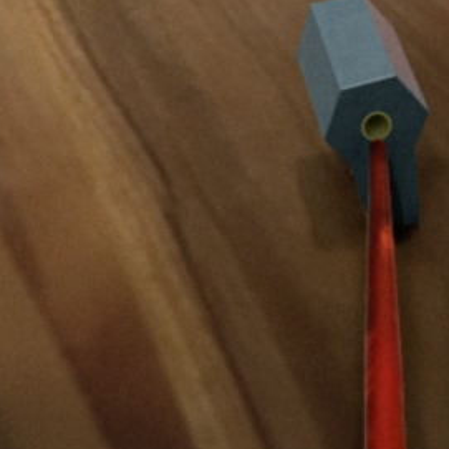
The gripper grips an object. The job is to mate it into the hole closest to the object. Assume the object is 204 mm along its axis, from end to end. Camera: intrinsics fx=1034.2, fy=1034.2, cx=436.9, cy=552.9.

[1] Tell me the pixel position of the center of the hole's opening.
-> [376, 126]
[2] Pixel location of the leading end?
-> [377, 144]
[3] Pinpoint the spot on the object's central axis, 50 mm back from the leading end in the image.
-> [379, 316]
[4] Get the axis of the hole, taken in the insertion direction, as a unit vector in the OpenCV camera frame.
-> [-0.24, -0.79, 0.56]
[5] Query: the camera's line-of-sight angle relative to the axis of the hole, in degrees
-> 34 deg
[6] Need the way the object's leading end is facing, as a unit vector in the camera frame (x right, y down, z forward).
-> [-0.04, -0.82, 0.58]
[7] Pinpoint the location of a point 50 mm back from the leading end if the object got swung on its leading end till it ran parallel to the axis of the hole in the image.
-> [438, 310]
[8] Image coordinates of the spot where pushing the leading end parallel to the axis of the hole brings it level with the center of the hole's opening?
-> [375, 138]
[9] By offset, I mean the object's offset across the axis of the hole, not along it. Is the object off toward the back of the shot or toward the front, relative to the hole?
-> Toward the back
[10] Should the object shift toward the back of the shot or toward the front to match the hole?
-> Toward the front
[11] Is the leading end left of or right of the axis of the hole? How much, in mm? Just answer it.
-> Left, 1 mm
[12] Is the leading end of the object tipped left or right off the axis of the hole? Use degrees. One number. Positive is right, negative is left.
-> 11
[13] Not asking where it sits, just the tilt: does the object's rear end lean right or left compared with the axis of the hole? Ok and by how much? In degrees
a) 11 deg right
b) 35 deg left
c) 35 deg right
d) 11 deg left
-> d
